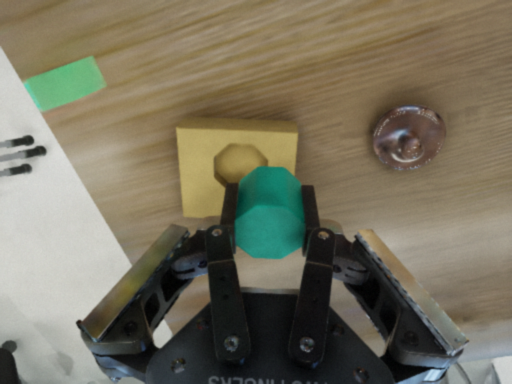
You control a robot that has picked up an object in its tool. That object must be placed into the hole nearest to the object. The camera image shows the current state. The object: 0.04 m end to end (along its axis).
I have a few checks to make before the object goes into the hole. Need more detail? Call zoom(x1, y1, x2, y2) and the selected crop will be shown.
zoom(170, 40, 390, 260)
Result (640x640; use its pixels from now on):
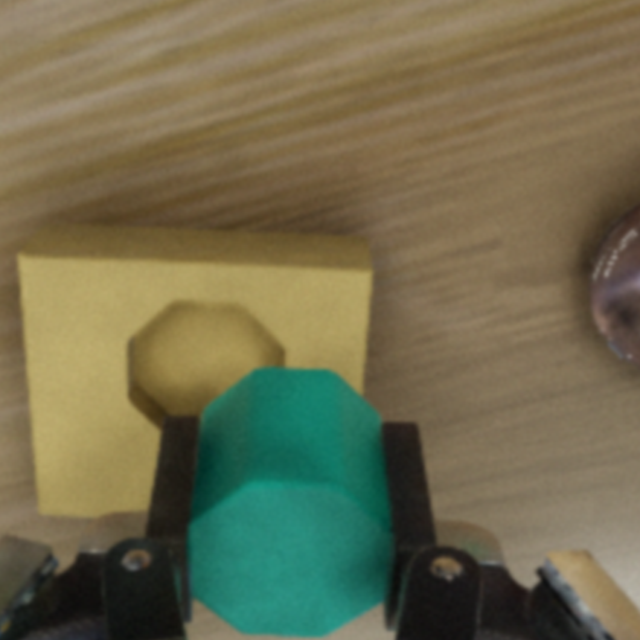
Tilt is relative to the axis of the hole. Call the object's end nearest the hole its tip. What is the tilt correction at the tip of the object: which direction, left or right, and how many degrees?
Right, 2°
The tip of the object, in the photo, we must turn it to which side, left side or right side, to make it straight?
right
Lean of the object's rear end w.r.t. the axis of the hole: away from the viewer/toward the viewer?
Away
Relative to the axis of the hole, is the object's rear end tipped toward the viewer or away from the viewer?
Away
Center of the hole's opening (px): [205, 374]
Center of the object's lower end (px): [289, 441]
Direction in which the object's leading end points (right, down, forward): [0.04, -0.56, 0.83]
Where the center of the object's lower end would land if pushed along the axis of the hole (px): [292, 378]
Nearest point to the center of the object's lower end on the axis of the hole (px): [190, 437]
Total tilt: 7°
